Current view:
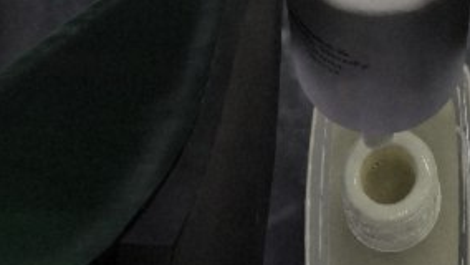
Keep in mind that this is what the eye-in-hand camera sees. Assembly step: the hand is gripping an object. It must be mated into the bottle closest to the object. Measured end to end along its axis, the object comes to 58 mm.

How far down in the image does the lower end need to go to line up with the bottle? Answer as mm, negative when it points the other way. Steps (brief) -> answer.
Lower end at (380, 137), bottle at (388, 174)
Gap along the axis ≈ 20.0 mm
Pushed straight in, it lands at (383, 181)
Its miss has a component of 7.5 px down in the image
Scale that way ≈ 8.65 px/mm
Offset = 7.5 / 8.65 = 0.9 mm
Answer: -0.9

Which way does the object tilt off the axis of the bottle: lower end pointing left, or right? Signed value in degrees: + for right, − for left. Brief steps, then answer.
Lower end at (380, 137)
30 mm back along its center line: (379, 41)
If it were straight, that would be at (374, 52)
The difference has a component of 4.8 px right
At about 11.18 px/mm, that's 4.8 / 11.18 = 0.4 mm
Its tail end leans asin(0.4 / 30) = 1° that way, so its lower end points left
Answer: -1

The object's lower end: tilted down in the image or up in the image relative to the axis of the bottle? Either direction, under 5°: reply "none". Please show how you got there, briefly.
Lower end at (380, 137)
30 mm back along its center line: (379, 41)
If it were straight, that would be at (374, 52)
The difference has a component of 11.2 px up in the image
At about 10.77 px/mm, that's 11.2 / 10.77 = 1.0 mm
Its tail end leans asin(1.0 / 30) = 2° that way, so its lower end points down in the image
Answer: none
